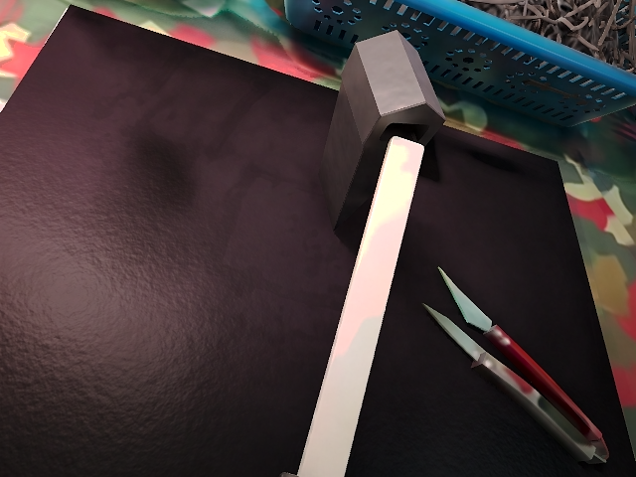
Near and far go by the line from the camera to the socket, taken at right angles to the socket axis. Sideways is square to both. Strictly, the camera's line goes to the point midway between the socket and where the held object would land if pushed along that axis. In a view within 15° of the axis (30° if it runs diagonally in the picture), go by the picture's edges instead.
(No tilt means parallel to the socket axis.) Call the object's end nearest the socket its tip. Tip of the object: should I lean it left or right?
Left.
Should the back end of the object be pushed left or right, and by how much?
Right, 29°
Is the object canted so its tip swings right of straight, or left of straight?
Right
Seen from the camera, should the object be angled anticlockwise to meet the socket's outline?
No
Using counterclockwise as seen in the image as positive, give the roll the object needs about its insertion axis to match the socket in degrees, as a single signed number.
-11
